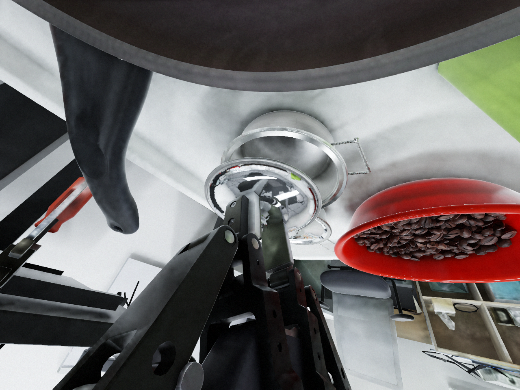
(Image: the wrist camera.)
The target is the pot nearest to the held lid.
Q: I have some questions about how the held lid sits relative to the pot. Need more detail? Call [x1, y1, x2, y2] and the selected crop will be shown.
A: [110, 30, 390, 310]
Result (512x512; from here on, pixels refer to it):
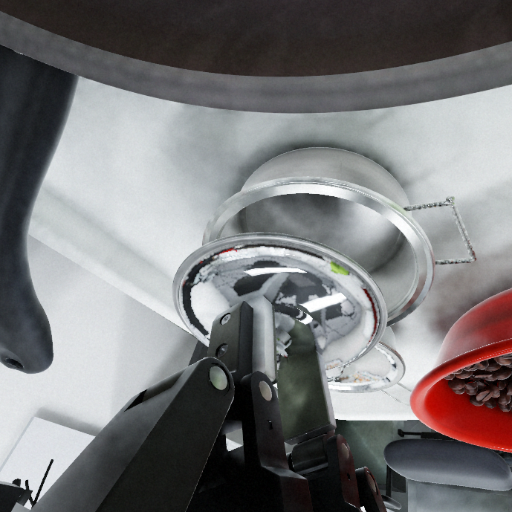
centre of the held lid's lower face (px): [276, 317]
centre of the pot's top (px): [310, 279]
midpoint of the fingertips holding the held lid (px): [276, 334]
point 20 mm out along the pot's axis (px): [303, 315]
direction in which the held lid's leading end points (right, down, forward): [0.15, -0.75, 0.64]
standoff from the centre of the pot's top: 17 mm
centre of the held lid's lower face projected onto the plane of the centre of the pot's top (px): [283, 288]

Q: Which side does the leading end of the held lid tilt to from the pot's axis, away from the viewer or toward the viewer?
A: away

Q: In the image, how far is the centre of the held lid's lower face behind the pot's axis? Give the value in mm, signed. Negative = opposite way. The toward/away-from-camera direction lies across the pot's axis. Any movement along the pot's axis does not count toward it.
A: 11

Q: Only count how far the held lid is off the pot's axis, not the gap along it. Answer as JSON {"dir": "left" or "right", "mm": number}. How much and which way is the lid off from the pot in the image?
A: {"dir": "left", "mm": 11}
